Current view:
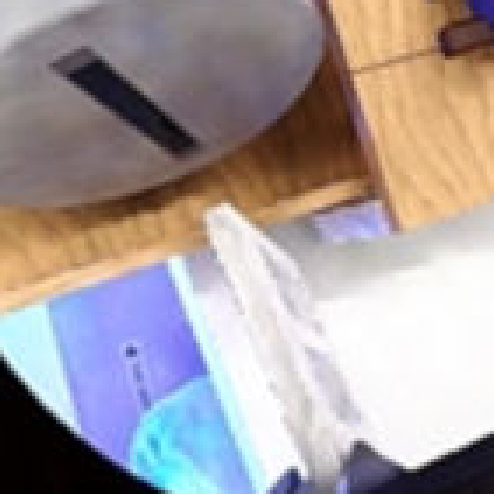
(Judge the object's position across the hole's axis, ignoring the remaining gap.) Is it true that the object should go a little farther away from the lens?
No
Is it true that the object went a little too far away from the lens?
Yes
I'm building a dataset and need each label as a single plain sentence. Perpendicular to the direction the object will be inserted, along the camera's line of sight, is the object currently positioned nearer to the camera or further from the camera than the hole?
It is positioned further from the camera.
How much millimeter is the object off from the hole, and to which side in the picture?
11 mm to the right
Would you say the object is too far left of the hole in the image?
No
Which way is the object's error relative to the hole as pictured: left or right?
Right
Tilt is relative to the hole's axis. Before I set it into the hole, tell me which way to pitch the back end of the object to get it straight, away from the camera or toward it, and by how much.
Away from the camera by 6.2°
